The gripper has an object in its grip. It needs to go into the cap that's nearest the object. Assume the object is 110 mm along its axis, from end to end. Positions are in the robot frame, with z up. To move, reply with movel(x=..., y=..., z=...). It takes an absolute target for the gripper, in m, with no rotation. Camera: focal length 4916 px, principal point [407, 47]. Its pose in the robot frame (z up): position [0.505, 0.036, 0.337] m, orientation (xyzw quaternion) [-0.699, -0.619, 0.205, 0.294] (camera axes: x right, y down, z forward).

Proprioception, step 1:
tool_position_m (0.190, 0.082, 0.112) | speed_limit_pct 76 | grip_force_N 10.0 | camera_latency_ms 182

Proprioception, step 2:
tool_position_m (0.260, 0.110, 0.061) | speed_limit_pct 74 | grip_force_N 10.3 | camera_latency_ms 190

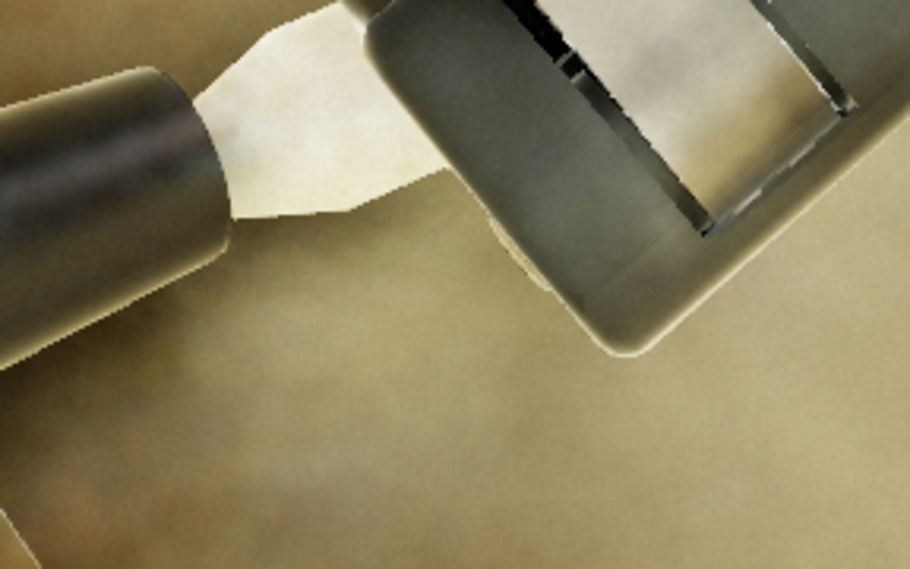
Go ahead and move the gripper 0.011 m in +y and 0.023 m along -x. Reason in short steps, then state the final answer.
Now at (0.260, 0.110, 0.061)
Move by (-0.023, 0.011, 0.000)
x: 0.260 - 0.023 = 0.237
y: 0.110 + 0.011 = 0.121
z: 0.061 + 0.000 = 0.061
=> movel(x=0.237, y=0.121, z=0.061)
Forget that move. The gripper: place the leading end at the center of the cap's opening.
movel(x=0.261, y=0.109, z=0.063)
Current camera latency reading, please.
190 ms
